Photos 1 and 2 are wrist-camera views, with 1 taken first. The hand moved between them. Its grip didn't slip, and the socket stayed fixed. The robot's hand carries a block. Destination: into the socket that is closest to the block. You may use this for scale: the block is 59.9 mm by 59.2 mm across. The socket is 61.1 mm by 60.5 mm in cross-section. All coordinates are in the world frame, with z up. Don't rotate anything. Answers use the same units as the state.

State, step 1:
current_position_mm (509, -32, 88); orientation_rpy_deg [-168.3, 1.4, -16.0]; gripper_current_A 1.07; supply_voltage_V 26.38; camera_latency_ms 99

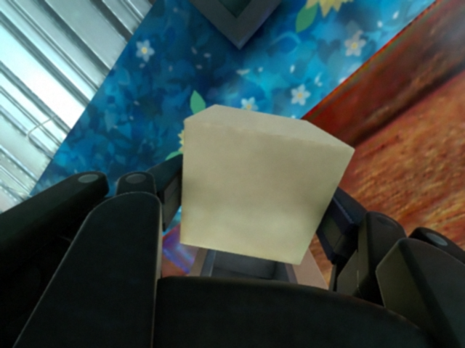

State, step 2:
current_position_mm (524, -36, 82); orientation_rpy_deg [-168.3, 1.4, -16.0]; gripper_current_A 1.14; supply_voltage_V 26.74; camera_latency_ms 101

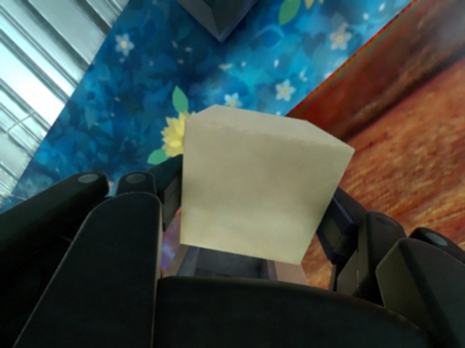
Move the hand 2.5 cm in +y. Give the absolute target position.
(524, -11, 82)
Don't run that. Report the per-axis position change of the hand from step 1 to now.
(15, -4, -6)
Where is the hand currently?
(524, -36, 82)
